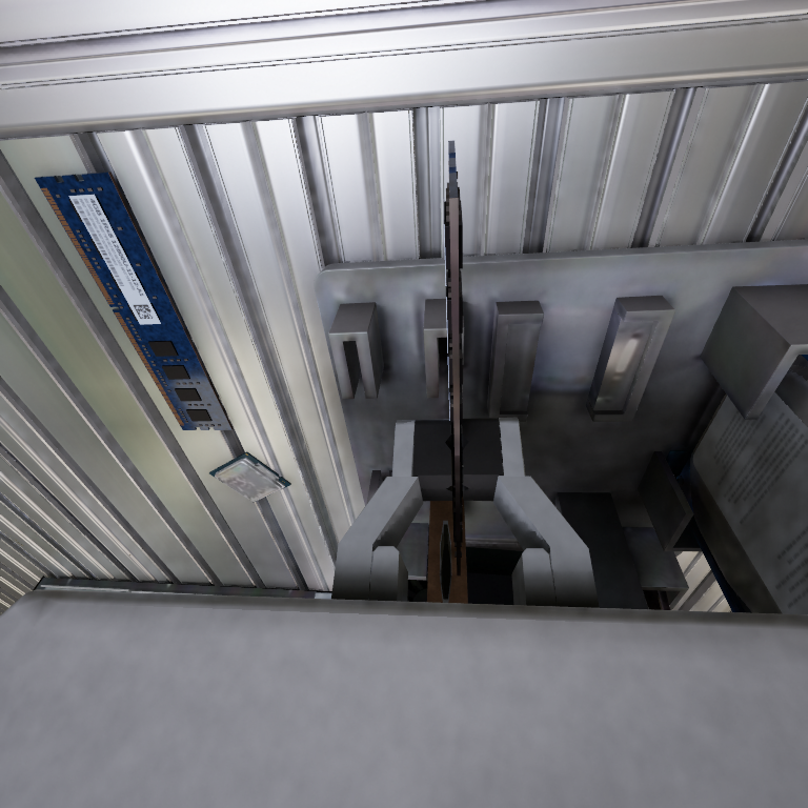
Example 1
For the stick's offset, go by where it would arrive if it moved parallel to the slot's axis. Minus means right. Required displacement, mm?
4.8 mm
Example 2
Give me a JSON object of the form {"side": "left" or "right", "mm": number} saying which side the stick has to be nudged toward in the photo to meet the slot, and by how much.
{"side": "left", "mm": 4.8}
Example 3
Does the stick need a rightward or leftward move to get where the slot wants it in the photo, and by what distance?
Leftward, 4.8 mm
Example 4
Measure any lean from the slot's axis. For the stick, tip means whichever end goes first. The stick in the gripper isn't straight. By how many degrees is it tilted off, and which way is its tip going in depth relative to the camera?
3°, tip away from the camera
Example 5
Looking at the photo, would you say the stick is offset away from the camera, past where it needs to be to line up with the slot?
Yes
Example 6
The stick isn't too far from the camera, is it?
Yes, it is.
